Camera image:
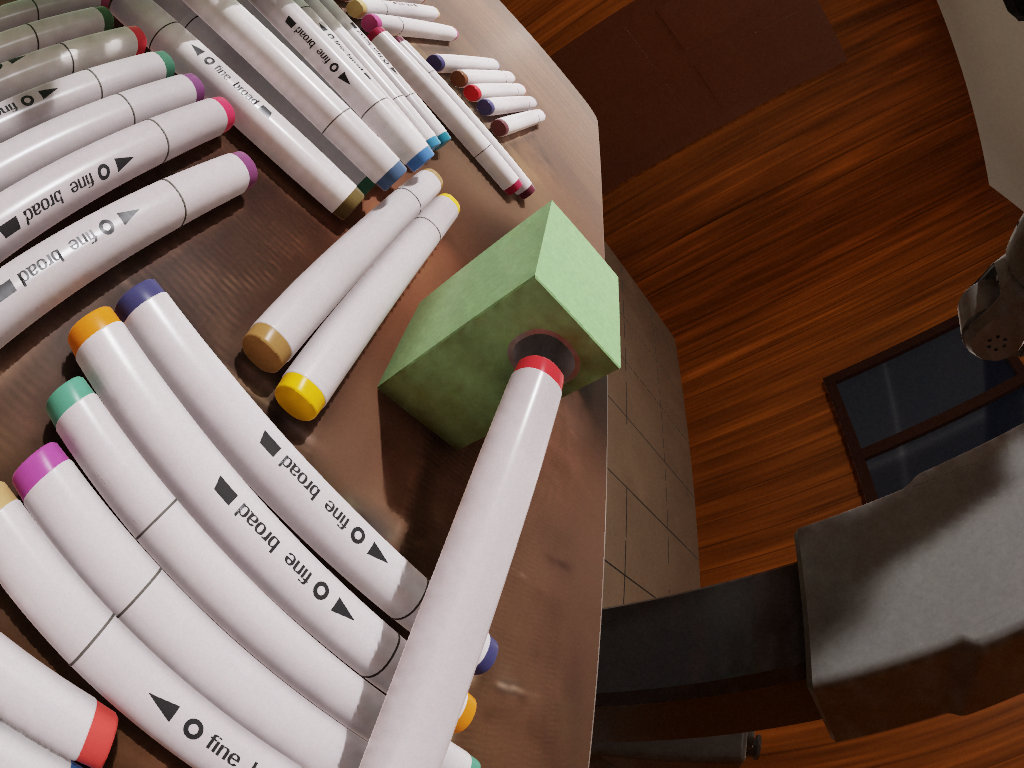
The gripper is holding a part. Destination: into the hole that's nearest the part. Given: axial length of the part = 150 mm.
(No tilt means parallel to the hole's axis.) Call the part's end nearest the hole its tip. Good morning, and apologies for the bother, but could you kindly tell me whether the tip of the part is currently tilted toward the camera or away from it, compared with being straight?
Toward

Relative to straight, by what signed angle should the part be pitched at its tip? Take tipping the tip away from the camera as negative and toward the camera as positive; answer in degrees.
-10°

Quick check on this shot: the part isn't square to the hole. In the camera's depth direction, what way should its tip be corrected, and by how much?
Away from the camera, 10°

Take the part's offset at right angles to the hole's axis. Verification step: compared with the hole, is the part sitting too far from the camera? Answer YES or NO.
NO

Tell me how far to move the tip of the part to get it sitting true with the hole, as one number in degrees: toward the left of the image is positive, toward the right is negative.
7°

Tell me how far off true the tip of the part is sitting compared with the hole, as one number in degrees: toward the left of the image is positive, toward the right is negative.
-7°

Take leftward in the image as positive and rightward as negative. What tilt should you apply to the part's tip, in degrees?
7°
